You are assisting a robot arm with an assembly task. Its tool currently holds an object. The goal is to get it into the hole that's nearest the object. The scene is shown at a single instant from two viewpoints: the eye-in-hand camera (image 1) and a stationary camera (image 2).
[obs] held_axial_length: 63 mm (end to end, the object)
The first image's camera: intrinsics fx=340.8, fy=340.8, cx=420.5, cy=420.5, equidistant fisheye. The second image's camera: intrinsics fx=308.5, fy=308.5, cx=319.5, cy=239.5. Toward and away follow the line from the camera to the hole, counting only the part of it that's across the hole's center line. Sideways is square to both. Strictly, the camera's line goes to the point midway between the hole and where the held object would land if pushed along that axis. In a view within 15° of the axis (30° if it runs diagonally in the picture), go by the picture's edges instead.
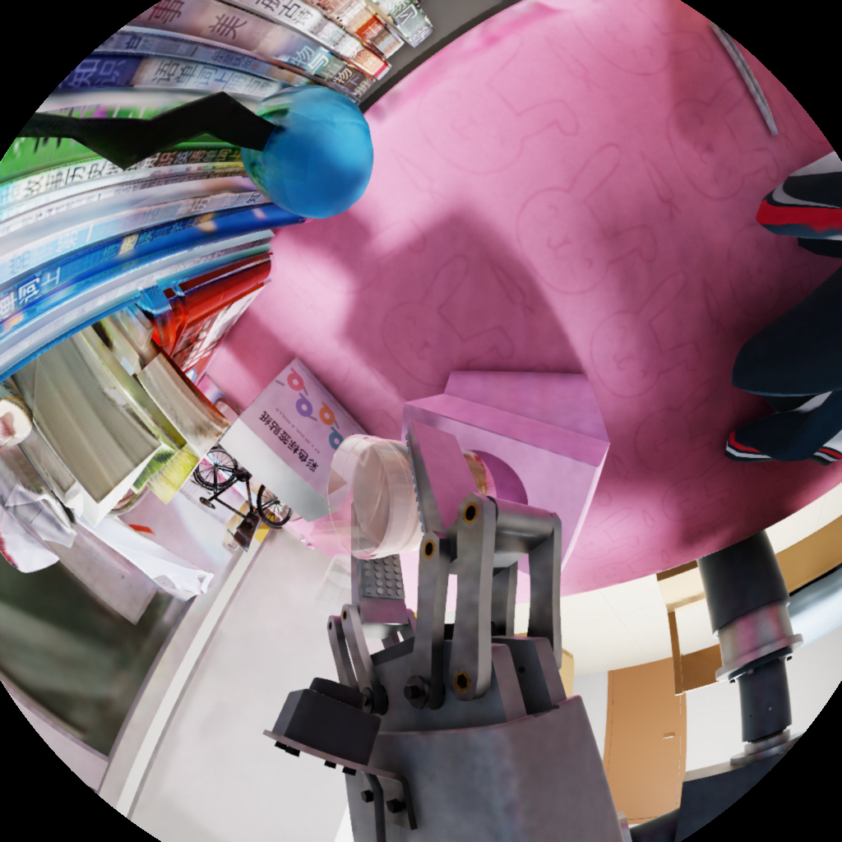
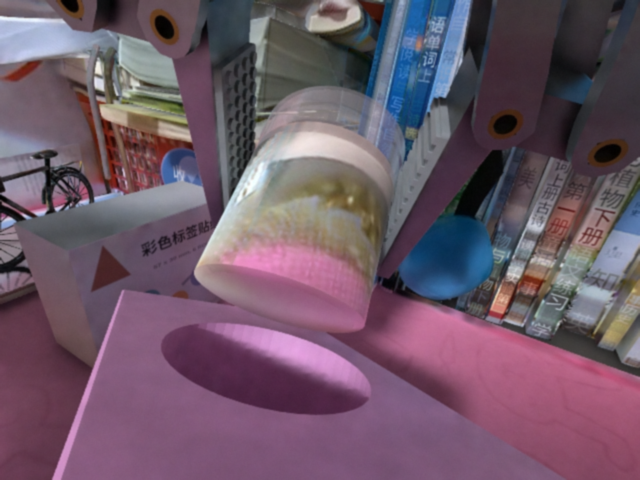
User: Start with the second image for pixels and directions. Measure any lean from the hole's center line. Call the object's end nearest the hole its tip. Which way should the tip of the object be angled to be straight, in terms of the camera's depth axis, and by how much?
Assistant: Away from the camera, 21.0°
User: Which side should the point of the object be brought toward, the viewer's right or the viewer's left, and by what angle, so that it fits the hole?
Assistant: The viewer's right, 5.2°
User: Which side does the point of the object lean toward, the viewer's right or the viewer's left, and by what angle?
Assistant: The viewer's left, 5.2°
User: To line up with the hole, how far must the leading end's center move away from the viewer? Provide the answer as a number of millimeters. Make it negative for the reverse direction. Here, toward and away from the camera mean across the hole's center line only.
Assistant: -8.6
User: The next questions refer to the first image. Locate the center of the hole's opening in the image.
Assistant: (480, 495)
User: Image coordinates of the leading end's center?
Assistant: (457, 494)
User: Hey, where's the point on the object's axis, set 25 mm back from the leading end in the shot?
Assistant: (422, 495)
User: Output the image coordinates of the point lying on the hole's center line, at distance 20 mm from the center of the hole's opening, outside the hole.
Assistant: (461, 509)
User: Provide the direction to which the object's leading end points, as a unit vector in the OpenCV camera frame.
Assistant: [0.76, 0.12, 0.63]
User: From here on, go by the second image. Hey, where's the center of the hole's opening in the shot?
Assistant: (269, 355)
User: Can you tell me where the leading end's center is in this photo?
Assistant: (276, 306)
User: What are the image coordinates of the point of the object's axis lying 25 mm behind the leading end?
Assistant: (301, 234)
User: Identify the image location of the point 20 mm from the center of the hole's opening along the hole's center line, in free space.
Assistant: (288, 281)
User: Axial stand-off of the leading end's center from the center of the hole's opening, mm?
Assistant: 11.5 mm
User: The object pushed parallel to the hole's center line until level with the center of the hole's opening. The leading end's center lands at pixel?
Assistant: (266, 345)
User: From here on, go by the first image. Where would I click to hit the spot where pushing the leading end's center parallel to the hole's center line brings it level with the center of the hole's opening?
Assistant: (468, 487)
